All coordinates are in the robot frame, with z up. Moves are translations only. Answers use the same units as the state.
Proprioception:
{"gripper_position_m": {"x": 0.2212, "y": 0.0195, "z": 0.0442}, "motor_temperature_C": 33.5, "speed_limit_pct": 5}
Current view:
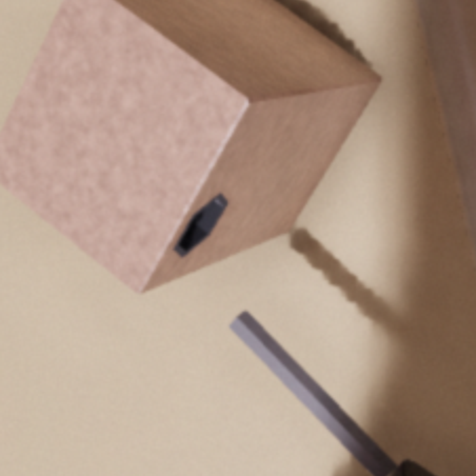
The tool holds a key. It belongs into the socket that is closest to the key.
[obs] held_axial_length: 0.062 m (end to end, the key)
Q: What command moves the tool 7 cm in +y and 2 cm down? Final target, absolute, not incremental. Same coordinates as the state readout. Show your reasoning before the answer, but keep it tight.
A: Now at {"x": 0.2212, "y": 0.0195, "z": 0.0442}
Move by {"x": 0.0000, "y": 0.0700, "z": -0.0200}
x: 0.2212 + 0.0000 = 0.2212
y: 0.0195 + 0.0700 = 0.0895
z: 0.0442 - 0.0200 = 0.0242
=> {"x": 0.2212, "y": 0.0895, "z": 0.0242}
